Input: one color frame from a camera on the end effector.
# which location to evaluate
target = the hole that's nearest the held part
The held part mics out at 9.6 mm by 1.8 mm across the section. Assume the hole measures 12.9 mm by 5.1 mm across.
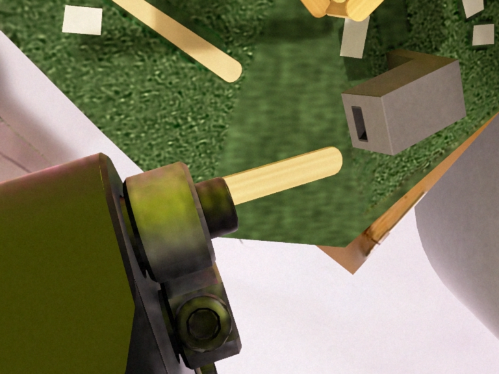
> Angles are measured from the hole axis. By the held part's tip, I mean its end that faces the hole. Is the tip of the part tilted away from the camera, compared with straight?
No

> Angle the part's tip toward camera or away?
away

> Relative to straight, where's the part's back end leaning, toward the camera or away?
It's leaning away from the camera.

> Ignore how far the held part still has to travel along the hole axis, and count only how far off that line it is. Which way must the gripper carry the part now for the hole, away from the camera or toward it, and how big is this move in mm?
Away from the camera, 16.9 mm.

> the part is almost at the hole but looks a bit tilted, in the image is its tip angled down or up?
its tip is angled down.

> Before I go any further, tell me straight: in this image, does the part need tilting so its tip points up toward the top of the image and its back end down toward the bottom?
Yes

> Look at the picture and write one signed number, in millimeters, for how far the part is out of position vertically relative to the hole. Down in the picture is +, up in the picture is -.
+7.7 mm

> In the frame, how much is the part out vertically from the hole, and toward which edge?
7.7 mm, toward the bottom edge

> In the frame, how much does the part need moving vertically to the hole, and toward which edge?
7.7 mm, toward the top edge
